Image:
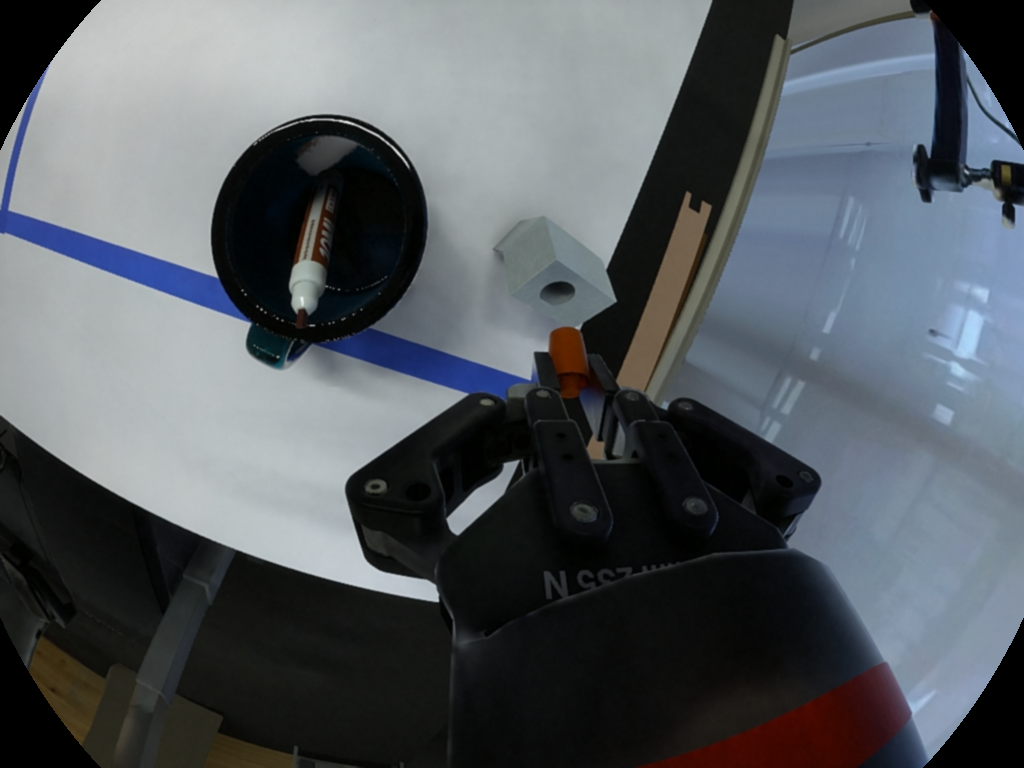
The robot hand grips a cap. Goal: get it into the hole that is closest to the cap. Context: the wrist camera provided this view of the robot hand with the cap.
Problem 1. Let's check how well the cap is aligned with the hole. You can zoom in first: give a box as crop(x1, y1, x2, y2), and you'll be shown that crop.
crop(480, 210, 710, 440)
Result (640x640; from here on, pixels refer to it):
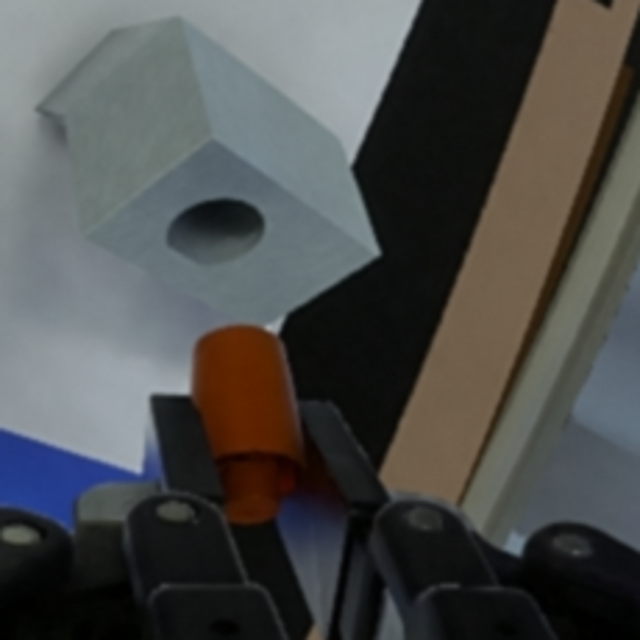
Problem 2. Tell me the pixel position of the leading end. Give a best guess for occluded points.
(237, 350)
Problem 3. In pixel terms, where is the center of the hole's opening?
(215, 232)
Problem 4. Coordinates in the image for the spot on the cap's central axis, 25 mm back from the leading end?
(249, 491)
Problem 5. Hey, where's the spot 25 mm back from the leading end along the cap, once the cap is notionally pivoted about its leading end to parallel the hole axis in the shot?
(266, 488)
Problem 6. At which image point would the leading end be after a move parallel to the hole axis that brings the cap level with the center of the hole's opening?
(203, 199)
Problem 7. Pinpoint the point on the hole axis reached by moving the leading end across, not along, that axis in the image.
(249, 381)
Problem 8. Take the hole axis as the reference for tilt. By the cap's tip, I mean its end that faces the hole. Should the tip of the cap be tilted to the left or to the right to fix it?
The tip should be tilted to the left.
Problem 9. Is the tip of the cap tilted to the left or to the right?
The tip is tilted to the right.
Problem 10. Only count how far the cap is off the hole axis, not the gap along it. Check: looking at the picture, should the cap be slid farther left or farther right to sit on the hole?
Farther right
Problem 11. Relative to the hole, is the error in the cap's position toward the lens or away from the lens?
Toward the lens
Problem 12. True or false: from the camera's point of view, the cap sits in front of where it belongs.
True
